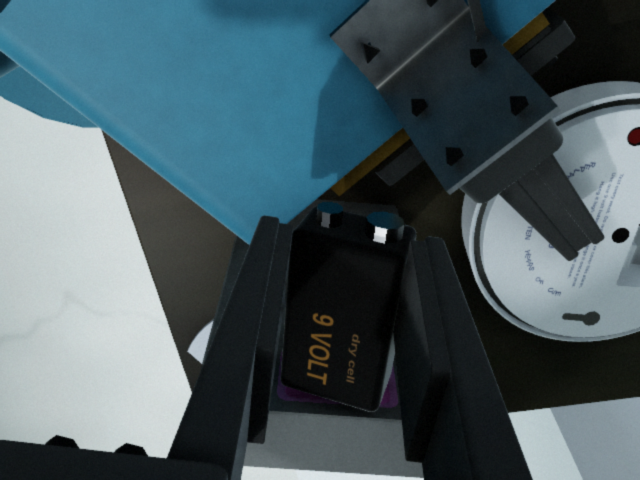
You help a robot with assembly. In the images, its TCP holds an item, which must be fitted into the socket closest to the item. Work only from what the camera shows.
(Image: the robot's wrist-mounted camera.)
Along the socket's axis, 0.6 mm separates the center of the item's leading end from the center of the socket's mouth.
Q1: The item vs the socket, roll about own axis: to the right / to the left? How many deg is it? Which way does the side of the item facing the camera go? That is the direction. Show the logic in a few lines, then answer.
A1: Across its leading end, its midline runs from [289, 367] to [384, 394]
Matched to the socket, that would run from [286, 377] to [385, 384]
So it's rolled about 18° to the left
=> 18° left
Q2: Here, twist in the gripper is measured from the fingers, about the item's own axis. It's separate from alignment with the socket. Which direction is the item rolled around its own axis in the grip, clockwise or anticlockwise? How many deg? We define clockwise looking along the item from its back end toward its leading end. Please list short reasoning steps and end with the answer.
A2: Across its leading end, its midline runs from [289, 367] to [384, 394]
Square in the fingers, that would run from [286, 376] to [385, 385]
So it's rolled about 17° clockwise
=> 17° clockwise
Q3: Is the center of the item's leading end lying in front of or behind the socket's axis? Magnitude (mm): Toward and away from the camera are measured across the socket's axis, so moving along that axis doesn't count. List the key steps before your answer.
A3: Leading end at [336, 380], socket at [337, 376]
Gap along the axis ≈ 0.6 mm
Pushed straight in, it lands at [335, 382]
Its miss has a component of 6.4 px toward the viewer
Scale that way ≈ 2.61 px/mm
Offset = 6.4 / 2.61 = 2.5 mm
=> 2.5 mm in front
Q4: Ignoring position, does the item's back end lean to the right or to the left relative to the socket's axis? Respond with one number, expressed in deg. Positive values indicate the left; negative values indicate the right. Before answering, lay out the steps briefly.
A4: Leading end at [336, 380]
30 mm back along its center line: [348, 282]
If it were straight, that would be at [348, 282]
The difference has a component of 0.2 px to the right
At about 4.3 px/mm, that's 0.2 / 4.3 = 0.0 mm
Its back end leans asin(0.0 / 30) = 0° that way
=> 0
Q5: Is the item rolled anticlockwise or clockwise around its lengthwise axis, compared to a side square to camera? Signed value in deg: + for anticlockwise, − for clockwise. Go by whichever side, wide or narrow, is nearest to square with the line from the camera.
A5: -12
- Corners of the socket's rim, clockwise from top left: [288, 350], [385, 357], [391, 404], [284, 396]
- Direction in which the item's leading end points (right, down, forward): [-0.09, 0.87, 0.48]
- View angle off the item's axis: 49°
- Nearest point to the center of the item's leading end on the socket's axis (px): [337, 374]
